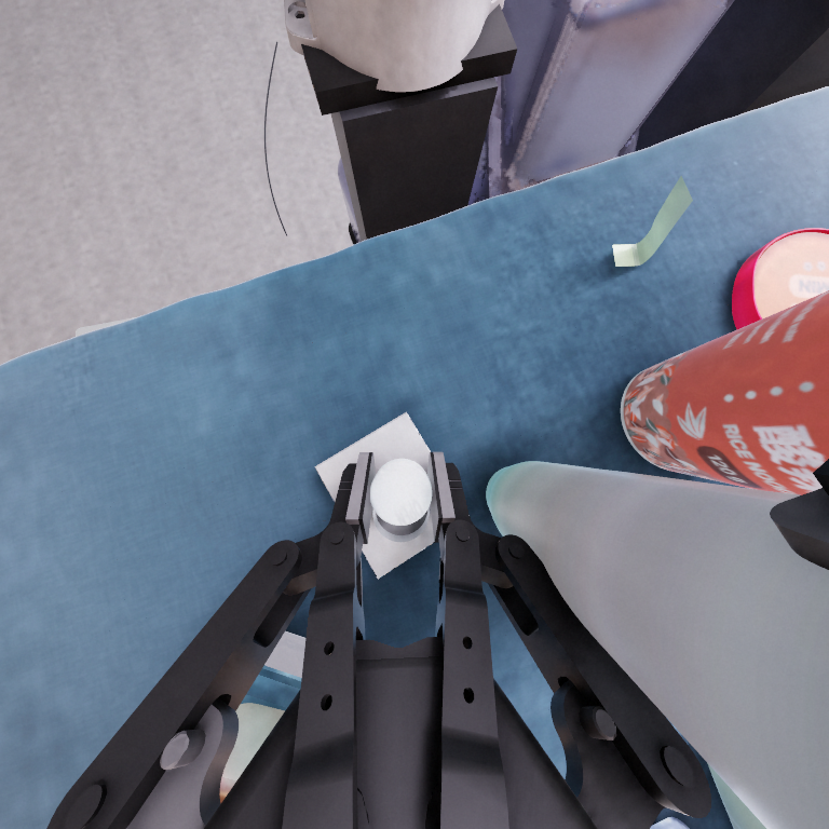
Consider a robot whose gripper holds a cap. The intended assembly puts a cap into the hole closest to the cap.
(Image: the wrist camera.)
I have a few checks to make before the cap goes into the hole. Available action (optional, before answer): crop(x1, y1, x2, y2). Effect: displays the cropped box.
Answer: crop(360, 380, 540, 560)
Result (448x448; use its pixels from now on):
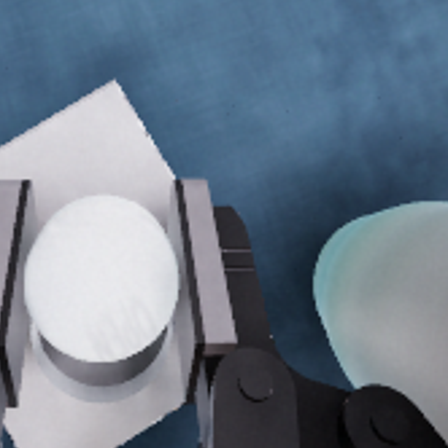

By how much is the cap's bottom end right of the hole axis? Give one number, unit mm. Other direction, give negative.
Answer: 0.5

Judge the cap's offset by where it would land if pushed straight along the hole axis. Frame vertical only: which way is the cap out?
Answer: Toward the top

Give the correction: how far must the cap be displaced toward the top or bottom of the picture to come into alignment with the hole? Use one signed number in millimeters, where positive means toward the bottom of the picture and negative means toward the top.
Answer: +17.7 mm
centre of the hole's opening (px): (101, 330)
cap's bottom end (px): (102, 265)
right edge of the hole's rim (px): (171, 329)
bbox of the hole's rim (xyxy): [31, 258, 171, 403]
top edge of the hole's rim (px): (102, 258)
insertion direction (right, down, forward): [-0.03, 0.10, 0.99]
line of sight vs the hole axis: 16°
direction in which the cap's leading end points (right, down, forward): [-0.04, 0.10, 0.99]
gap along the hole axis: 14.0 mm
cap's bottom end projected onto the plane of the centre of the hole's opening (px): (104, 254)
